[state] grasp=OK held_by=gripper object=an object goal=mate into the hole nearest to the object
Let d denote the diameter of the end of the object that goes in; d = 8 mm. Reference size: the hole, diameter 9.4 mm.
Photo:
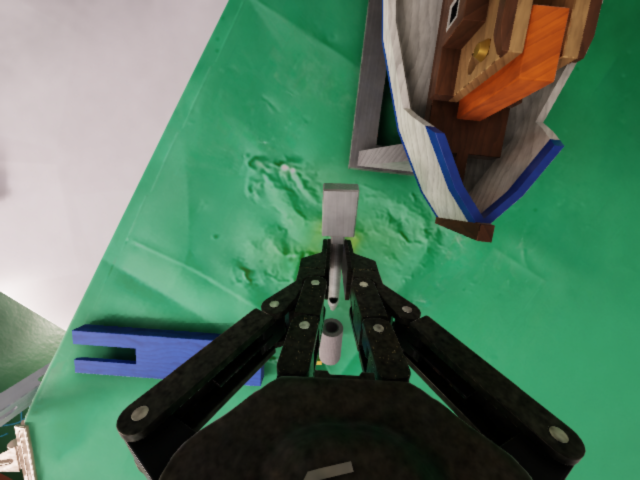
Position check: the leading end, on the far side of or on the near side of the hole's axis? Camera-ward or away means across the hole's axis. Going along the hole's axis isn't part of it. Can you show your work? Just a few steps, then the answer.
Leading end at [332, 309], hole at [331, 327]
Gap along the axis ≈ 15.2 mm
Pushed straight in, it lands at [331, 323]
Its miss has a component of 4.3 px to the far side
Scale that way ≈ 1.05 px/mm
Offset = 4.3 / 1.05 = 4.1 mm
Final answer: far side
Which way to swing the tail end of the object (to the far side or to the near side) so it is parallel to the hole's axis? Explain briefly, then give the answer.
If it were straight, the object would be seen about 43° from end-on
It's seen about 40° from end-on
Its tail end leans 43 - 40 = 3° to the near side, so its leading end points to the far side
Final answer: far side
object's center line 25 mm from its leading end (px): [334, 285]
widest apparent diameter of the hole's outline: 12 px
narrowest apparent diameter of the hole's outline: 10 px
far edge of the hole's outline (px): [331, 322]
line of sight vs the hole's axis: 40°
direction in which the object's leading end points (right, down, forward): [-0.02, 0.81, 0.59]
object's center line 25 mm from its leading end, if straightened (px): [334, 283]
